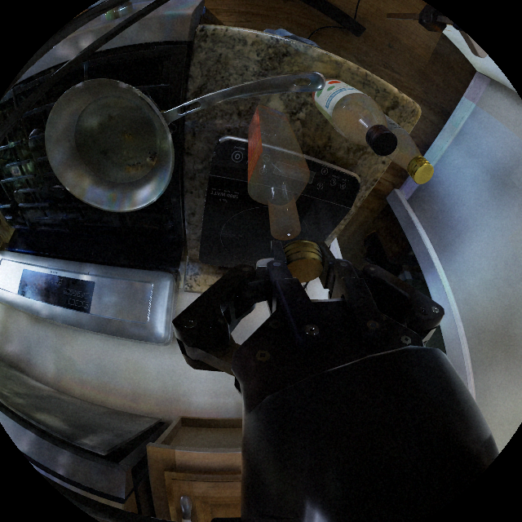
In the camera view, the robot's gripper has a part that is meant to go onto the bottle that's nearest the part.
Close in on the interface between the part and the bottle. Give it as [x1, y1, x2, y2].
[250, 210, 350, 310]
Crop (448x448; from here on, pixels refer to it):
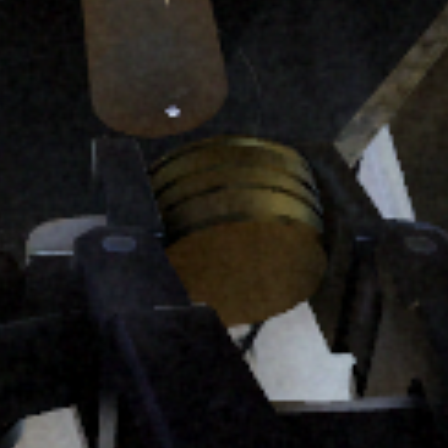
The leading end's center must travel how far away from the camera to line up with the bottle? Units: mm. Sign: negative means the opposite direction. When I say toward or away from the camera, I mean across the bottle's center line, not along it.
-2.3
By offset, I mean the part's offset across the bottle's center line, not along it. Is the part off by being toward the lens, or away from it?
Away from the lens, 2.3 mm.
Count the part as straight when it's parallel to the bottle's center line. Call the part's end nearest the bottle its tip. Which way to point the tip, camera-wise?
Toward the camera.
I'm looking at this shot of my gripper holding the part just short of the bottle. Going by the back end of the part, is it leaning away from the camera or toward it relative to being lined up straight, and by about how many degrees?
Toward the camera, 6°
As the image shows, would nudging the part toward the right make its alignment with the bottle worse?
Yes
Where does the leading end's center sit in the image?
(223, 197)
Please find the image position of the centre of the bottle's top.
(159, 94)
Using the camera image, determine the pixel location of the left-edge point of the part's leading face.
(132, 211)
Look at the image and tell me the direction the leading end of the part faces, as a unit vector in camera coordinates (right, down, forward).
[-0.01, -0.79, 0.62]
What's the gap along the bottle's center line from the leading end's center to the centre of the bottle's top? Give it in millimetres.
22.6 mm
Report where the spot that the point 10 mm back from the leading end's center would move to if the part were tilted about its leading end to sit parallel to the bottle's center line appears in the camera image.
(232, 248)
